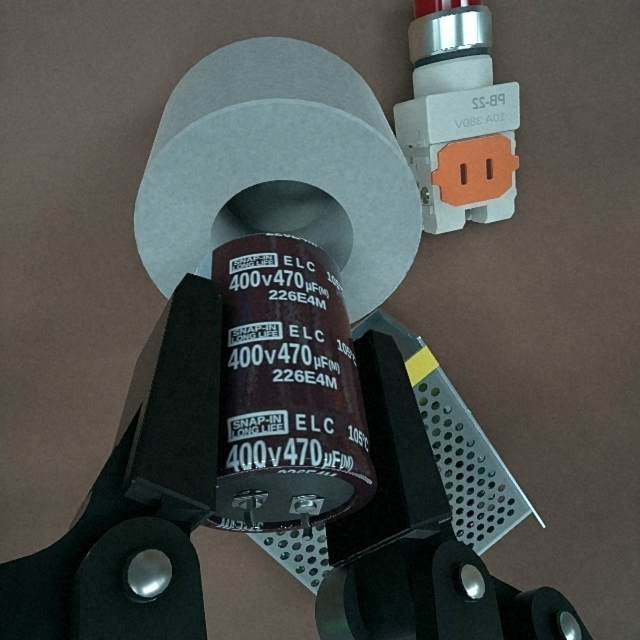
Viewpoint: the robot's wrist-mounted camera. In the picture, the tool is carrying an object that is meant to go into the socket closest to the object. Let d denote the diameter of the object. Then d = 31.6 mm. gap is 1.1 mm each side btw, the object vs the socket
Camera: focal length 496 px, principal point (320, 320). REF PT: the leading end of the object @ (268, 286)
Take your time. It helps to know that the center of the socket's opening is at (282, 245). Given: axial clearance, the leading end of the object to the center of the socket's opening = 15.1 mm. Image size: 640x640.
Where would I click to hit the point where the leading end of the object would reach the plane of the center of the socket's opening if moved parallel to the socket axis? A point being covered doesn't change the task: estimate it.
(266, 244)

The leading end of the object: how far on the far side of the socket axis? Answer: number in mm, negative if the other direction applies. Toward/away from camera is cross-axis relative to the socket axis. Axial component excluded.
-0.3

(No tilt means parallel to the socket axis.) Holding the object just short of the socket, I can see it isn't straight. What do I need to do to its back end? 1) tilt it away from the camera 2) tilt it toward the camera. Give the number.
2

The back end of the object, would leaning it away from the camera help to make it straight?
No

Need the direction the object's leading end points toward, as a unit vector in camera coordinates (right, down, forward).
[-0.10, -0.78, 0.62]

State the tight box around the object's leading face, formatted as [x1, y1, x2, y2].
[193, 229, 340, 331]

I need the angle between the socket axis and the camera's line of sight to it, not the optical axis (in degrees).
36°

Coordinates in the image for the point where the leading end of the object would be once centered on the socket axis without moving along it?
(286, 286)
